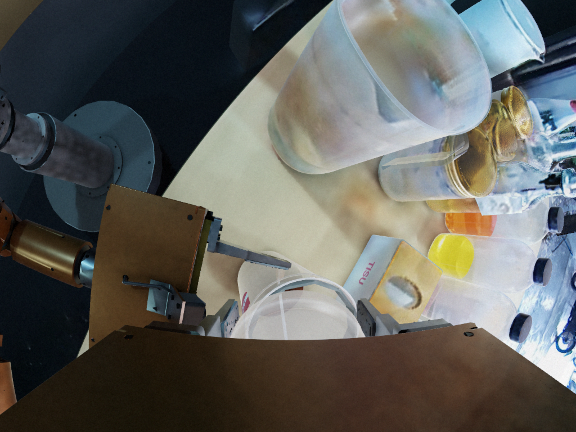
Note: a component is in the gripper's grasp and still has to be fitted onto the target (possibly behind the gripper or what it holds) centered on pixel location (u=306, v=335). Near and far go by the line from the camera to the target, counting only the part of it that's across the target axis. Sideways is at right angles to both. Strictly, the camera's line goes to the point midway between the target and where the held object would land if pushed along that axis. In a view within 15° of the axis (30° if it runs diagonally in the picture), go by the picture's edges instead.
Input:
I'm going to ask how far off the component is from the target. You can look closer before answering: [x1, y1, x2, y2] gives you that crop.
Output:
[170, 192, 410, 432]
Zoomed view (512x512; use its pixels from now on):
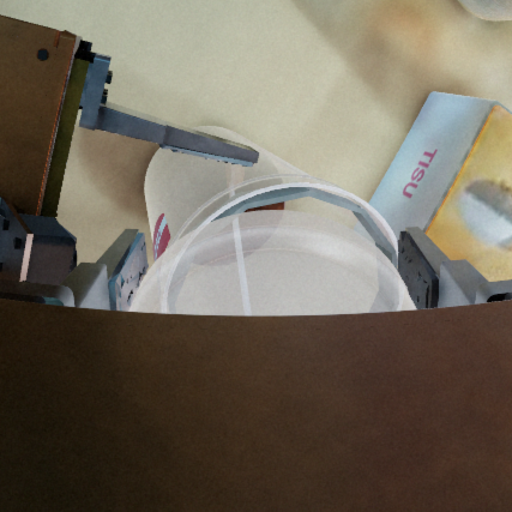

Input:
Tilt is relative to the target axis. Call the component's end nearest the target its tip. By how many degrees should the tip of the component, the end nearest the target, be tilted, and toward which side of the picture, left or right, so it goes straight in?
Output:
13° to the left

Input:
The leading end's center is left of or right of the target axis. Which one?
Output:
Left
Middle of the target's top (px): [291, 307]
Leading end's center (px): [272, 343]
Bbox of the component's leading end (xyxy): [129, 209, 413, 449]
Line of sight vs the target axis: 31 deg
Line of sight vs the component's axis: 30 deg
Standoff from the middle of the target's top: 17.6 mm
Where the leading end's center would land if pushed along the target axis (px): [259, 321]
